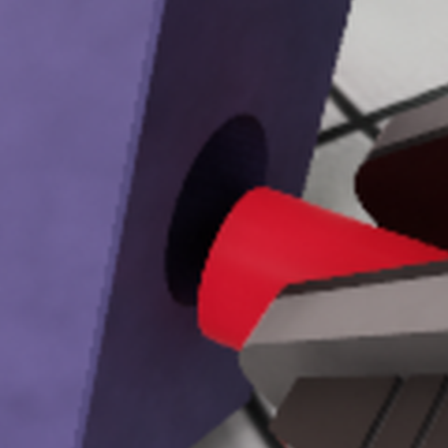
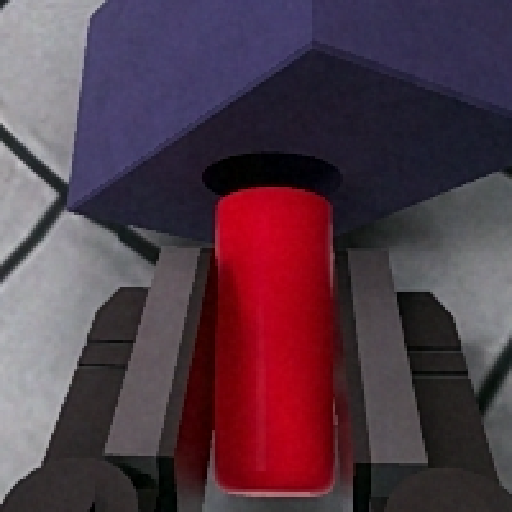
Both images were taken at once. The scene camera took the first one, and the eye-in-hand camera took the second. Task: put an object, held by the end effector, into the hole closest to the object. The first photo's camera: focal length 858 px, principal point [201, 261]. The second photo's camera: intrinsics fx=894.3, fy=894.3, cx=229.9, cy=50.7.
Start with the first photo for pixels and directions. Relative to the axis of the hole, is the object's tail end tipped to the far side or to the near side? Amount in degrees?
0 deg
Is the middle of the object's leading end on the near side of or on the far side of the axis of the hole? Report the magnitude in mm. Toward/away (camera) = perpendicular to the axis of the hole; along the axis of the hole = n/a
5.8 mm to the far side
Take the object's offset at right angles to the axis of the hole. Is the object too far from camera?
Yes
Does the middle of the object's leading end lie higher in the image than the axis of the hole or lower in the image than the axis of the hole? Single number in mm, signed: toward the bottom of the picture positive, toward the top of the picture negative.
4.1
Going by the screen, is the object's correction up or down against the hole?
The correction is up on the screen.
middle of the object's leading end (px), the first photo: [237, 263]
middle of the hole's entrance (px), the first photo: [220, 212]
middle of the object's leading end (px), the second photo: [273, 206]
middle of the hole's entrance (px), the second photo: [272, 180]
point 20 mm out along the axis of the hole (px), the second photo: [272, 330]
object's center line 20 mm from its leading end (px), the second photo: [274, 352]
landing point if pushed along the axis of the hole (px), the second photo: [273, 198]
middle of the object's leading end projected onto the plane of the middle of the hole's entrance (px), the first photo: [226, 259]
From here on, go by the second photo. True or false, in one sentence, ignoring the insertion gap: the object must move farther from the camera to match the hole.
False, it must not move farther from the camera.
